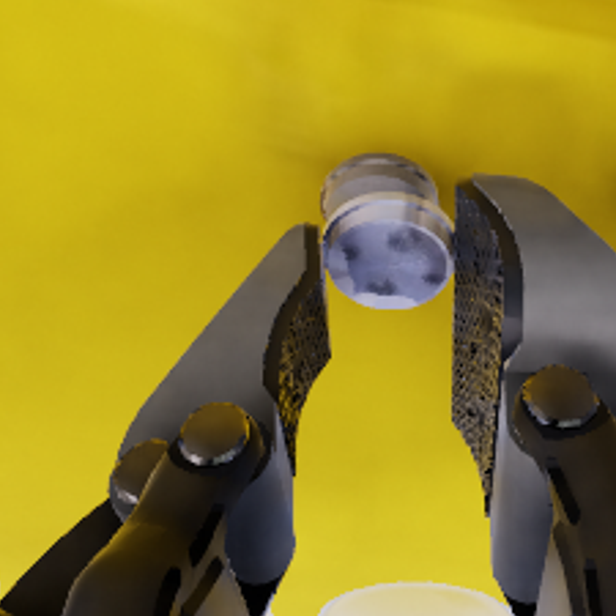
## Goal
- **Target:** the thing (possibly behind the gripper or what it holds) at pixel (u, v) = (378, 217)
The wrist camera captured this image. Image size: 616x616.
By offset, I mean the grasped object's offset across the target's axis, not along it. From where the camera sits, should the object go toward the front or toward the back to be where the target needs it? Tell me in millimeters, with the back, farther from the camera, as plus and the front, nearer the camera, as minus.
+6.6 mm

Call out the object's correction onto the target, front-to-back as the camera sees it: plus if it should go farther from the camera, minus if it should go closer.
+6.6 mm

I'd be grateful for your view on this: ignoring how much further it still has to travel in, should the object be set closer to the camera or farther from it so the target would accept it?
farther

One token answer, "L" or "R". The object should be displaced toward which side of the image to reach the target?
L

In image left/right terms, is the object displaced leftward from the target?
No
